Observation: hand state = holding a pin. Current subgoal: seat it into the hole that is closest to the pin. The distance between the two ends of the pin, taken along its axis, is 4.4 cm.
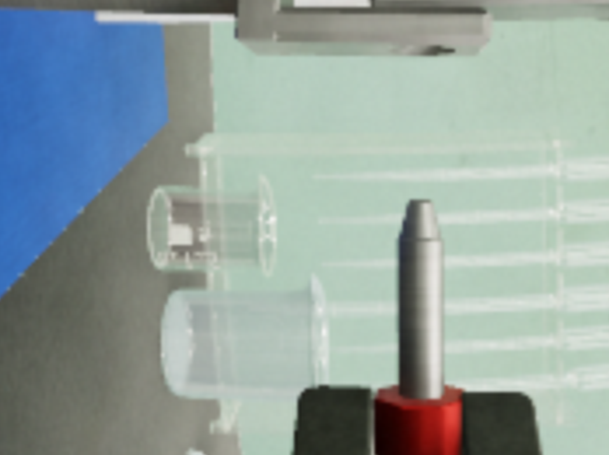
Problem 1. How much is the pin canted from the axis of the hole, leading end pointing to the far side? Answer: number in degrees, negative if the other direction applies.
-1
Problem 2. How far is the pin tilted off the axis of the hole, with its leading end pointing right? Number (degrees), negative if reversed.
0
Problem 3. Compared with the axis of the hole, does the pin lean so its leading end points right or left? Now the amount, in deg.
0°
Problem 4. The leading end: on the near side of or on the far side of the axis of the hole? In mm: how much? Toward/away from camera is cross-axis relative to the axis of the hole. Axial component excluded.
Can't tell exactly from this view: probably between 4.0 mm to the near side and 8.0 mm to the far side. I'd look again from closer, or from another side.
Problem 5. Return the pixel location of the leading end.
(420, 199)
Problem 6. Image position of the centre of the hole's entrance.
(422, 49)
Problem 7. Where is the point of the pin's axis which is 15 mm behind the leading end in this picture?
(420, 335)
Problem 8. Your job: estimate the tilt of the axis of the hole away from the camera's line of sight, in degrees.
82
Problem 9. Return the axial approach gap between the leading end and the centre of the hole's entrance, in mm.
15.9
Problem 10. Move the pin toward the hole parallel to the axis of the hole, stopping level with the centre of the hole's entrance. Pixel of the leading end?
(420, 53)
